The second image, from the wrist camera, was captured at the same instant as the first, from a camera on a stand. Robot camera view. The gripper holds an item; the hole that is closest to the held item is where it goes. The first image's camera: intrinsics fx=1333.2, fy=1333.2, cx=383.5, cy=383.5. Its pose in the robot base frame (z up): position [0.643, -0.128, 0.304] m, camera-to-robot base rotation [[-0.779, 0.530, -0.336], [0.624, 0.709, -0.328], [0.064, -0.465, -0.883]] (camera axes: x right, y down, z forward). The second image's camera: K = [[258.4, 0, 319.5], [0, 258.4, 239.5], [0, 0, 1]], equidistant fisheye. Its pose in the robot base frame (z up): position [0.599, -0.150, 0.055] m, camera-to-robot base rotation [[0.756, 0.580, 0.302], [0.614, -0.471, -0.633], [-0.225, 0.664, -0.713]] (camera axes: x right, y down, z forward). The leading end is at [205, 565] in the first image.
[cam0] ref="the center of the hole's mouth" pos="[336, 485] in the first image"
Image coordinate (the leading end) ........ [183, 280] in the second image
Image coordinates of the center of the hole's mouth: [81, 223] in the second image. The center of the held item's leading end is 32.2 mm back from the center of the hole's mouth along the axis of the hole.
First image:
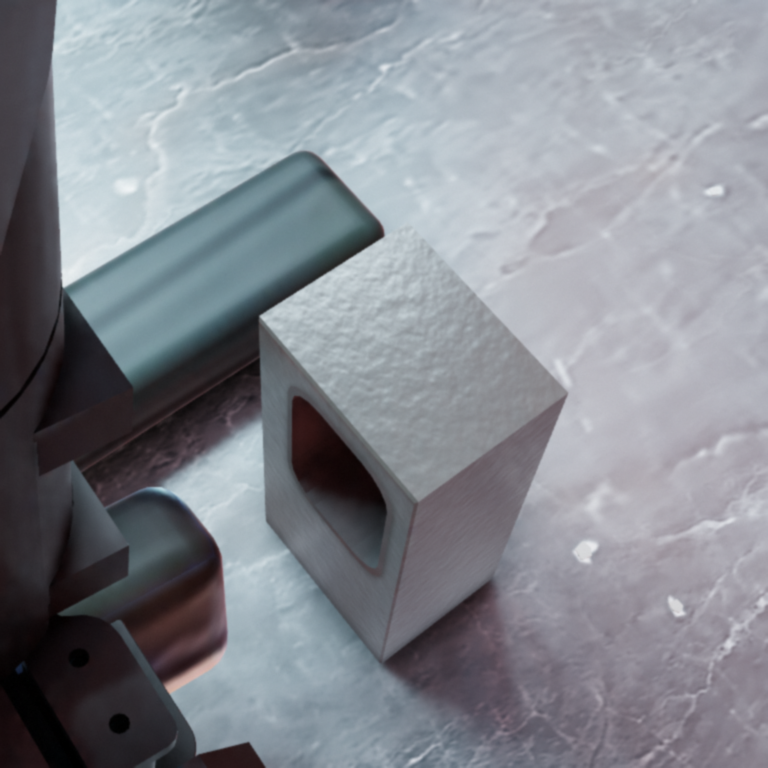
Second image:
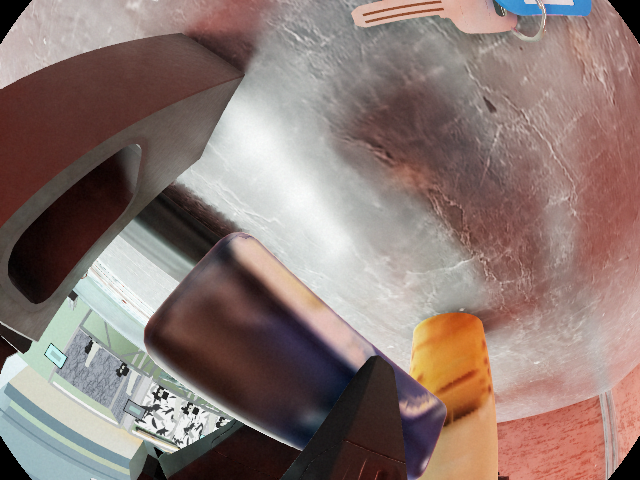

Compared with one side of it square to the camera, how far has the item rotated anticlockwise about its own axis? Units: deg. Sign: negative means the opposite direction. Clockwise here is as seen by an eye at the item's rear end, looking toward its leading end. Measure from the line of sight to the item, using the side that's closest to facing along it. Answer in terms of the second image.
-10.5
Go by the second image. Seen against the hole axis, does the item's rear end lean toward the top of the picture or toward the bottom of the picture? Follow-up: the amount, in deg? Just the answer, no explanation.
down, 8.7°
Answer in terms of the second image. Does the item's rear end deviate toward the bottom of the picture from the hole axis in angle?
yes
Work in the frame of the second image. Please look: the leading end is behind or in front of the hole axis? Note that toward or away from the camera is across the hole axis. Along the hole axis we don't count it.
behind
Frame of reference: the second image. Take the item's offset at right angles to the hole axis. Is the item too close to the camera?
No.
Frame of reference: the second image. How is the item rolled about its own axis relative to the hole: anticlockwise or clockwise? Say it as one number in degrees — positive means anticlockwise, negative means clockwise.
12.5
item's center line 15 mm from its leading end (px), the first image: [145, 598]
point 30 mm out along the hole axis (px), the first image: [224, 563]
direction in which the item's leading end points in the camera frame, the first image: [0.80, -0.42, 0.43]
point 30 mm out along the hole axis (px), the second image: [164, 292]
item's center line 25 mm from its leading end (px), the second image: [247, 336]
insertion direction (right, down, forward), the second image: [-0.76, -0.58, -0.30]
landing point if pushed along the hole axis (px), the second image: [101, 214]
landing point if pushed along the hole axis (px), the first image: [321, 483]
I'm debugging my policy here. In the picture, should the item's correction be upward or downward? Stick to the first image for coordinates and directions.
Downward
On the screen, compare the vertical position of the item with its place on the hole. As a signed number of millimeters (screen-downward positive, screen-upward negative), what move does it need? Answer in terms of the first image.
+2.2 mm
